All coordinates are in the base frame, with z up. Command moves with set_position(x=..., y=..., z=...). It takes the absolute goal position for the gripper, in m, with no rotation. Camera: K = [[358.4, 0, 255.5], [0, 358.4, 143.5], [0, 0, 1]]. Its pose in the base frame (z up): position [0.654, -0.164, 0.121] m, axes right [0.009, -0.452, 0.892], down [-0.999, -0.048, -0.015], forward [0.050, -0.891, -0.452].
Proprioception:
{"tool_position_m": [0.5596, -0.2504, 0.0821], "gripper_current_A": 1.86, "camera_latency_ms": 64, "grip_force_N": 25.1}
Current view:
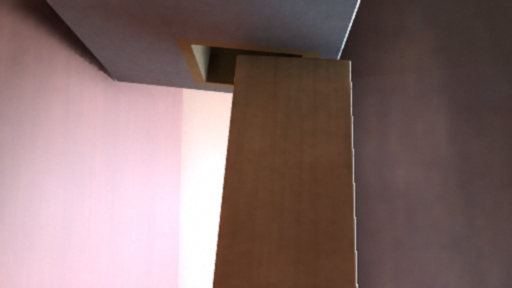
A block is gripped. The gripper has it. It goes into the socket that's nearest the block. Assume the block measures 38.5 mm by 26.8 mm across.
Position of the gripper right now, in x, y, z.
[0.5596, -0.2504, 0.0821]
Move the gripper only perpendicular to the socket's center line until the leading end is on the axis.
set_position(x=0.5597, y=-0.2500, z=0.0644)
